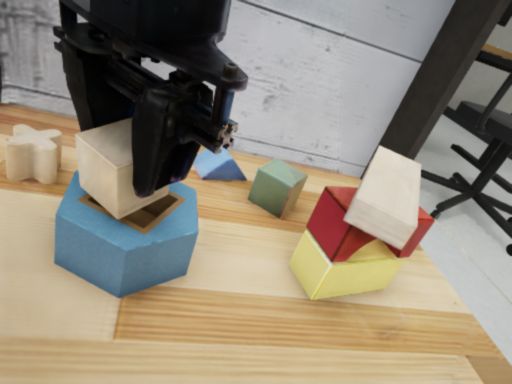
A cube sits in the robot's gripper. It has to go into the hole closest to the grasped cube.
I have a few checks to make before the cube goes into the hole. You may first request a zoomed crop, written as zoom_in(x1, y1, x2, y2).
zoom_in(20, 70, 220, 270)
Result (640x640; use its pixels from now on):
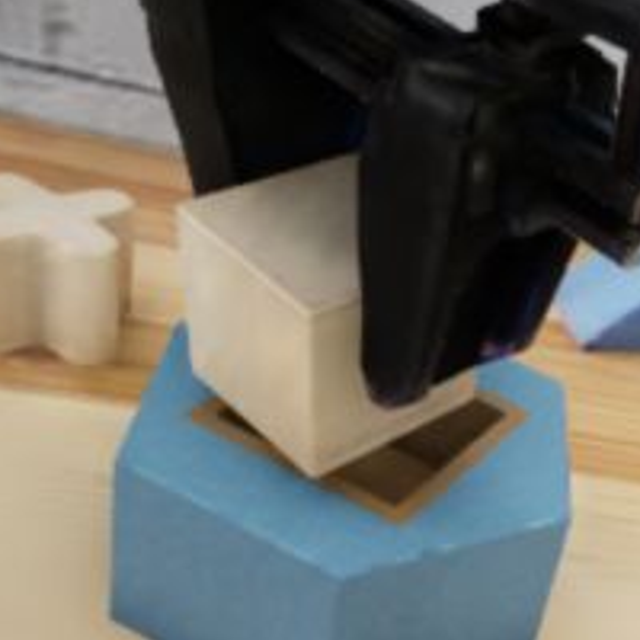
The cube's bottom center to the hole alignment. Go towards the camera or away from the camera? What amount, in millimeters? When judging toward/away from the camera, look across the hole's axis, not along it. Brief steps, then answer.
Bottom at (337, 386), hole at (369, 414)
Gap along the axis ≈ 4.6 mm
Pushed straight in, it lands at (333, 410)
Its miss has a component of 0.8 px towards the camera
Scale that way ≈ 3.76 px/mm
Offset = 0.8 / 3.76 = 0.2 mm
So: away, 0.2 mm
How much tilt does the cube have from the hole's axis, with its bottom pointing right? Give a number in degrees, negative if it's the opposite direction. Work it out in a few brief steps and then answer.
Bottom at (337, 386)
20 mm back along its center line: (336, 280)
If it were straight, that would be at (353, 274)
The difference has a component of 15.0 px left
At about 7.4 px/mm, that's 15.0 / 7.4 = 2.0 mm
Its top leans asin(2.0 / 20) = 6° that way, so its bottom points right
So: 6
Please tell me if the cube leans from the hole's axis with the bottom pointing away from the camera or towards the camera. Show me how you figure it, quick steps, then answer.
Bottom at (337, 386)
20 mm back along its center line: (336, 280)
If it were straight, that would be at (353, 274)
The difference has a component of 7.4 px towards the camera
At about 3.45 px/mm, that's 7.4 / 3.45 = 2.1 mm
Its top leans asin(2.1 / 20) = 6° that way, so its bottom points away from the camera
So: away
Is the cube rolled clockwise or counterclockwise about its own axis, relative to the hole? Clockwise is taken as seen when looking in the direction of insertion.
clockwise
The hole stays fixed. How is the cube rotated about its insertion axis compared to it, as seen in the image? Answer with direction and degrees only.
clockwise 17 degrees
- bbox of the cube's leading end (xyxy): [190, 306, 475, 482]
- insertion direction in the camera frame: [-0.30, 0.81, 0.50]
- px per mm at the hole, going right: 6.7
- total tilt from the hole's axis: 8°
